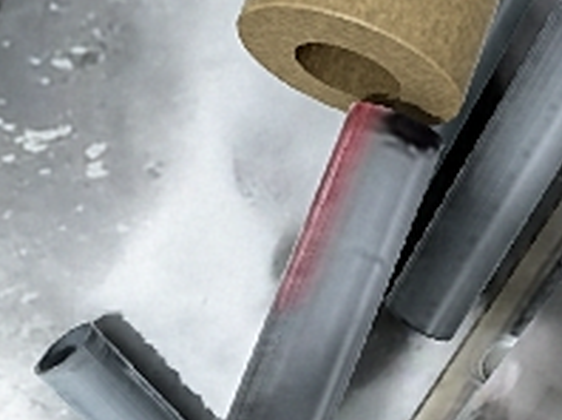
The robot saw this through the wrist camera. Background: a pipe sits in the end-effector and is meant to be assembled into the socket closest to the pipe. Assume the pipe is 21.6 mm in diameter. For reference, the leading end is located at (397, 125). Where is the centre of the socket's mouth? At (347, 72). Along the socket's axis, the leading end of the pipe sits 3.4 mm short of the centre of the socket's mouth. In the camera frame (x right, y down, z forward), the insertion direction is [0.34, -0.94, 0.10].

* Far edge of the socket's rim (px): (343, 92)
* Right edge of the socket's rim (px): (400, 93)
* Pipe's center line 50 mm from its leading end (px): (310, 341)
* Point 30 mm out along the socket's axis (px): (297, 209)
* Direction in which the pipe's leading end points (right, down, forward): [0.37, -0.93, 0.00]
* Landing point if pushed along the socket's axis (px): (402, 110)

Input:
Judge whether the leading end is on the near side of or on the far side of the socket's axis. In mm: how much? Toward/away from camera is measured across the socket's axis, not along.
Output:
Far side, 9.3 mm

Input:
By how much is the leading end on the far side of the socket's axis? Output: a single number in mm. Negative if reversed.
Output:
9.3

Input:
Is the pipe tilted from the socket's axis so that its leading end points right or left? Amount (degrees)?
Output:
Right, 2 degrees

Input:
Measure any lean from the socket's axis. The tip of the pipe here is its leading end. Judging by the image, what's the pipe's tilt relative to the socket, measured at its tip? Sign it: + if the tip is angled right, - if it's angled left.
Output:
2°

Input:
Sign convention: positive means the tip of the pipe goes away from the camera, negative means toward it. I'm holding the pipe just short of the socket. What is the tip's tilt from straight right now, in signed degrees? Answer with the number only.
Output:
-5

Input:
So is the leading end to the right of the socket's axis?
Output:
Yes

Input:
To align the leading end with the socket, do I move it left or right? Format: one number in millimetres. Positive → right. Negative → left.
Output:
-13.4
